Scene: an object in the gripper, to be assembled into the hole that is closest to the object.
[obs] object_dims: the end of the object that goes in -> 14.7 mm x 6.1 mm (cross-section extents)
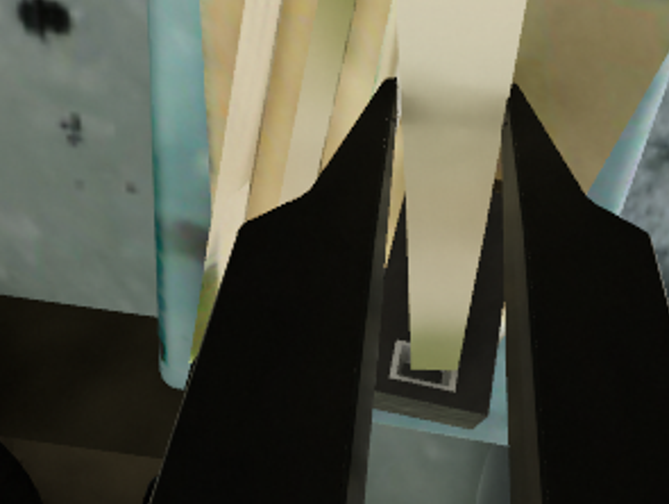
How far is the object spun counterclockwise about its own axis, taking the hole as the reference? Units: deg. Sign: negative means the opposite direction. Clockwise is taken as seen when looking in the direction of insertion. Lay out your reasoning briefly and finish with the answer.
Across its leading end, its midline runs from [411, 359] to [457, 360]
Matched to the hole, that would run from [411, 355] to [457, 364]
So it's rolled about 9° counterclockwise
Answer: 9
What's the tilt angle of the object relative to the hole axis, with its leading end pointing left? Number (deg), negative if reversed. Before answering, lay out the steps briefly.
Leading end at [434, 359]
50 mm back along its center line: [437, 316]
If it were straight, that would be at [460, 317]
The difference has a component of 22.6 px left
At about 3.74 px/mm, that's 22.6 / 3.74 = 6.0 mm
Its tail end leans asin(6.0 / 50) = 7° that way, so its leading end points right
Answer: -7
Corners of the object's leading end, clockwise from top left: [411, 349], [457, 349], [457, 370], [410, 369]
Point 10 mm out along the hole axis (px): [429, 358]
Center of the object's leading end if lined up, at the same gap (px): [428, 360]
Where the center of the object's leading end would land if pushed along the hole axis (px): [431, 364]
